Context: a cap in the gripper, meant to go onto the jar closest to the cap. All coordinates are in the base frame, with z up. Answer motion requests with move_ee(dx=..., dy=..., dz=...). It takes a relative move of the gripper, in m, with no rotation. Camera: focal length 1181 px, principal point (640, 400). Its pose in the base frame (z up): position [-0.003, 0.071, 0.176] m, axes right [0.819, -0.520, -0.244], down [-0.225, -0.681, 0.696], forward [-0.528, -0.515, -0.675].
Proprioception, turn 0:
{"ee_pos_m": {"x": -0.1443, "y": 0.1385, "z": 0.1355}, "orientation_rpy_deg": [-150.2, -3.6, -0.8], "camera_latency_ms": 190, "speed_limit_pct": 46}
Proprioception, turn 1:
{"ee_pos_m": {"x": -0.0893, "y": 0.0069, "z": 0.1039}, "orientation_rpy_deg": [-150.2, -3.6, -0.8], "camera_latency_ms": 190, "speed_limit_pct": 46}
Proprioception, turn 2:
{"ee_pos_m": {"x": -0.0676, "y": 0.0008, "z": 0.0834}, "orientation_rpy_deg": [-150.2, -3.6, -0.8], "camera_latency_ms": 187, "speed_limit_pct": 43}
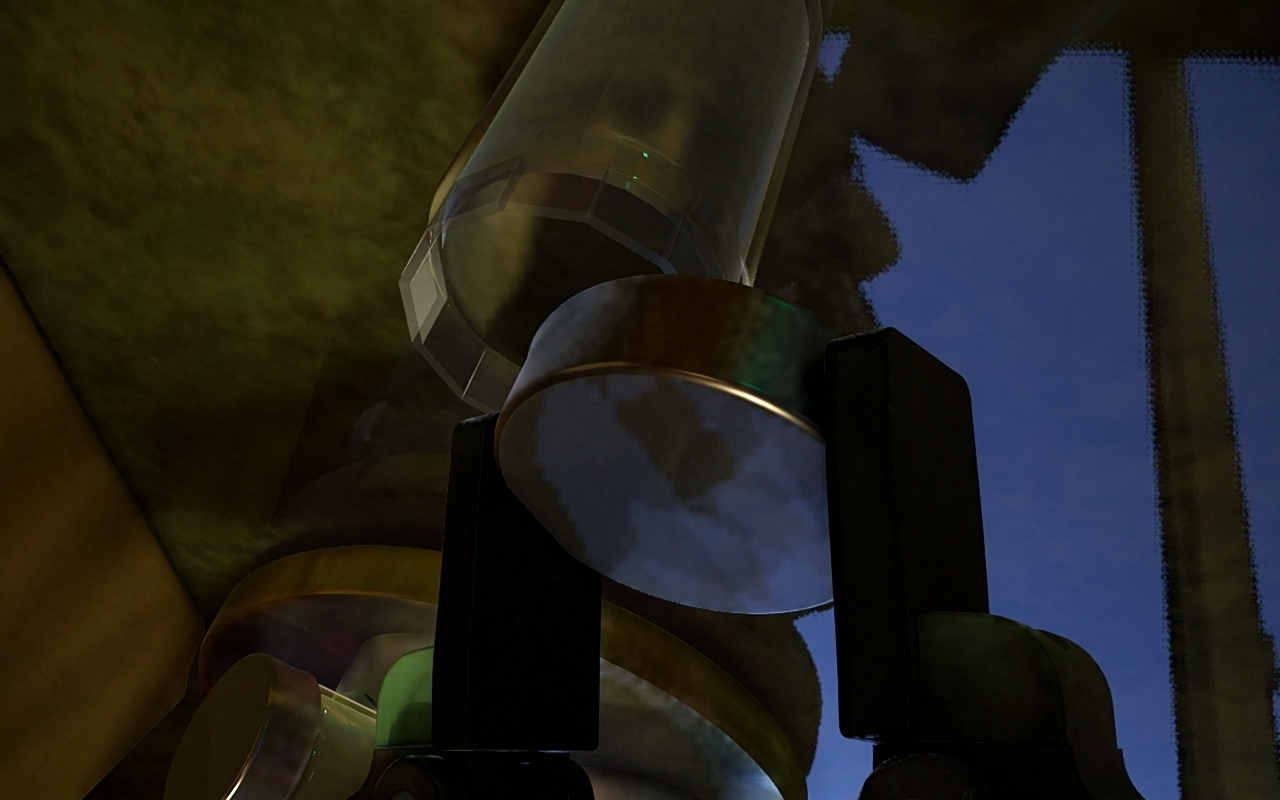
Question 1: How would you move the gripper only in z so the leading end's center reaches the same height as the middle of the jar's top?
move_ee(dx=0.0000, dy=0.0000, dz=-0.0057)
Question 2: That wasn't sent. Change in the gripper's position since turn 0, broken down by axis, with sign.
{"x": 0.0767, "y": -0.1377, "z": -0.0521}
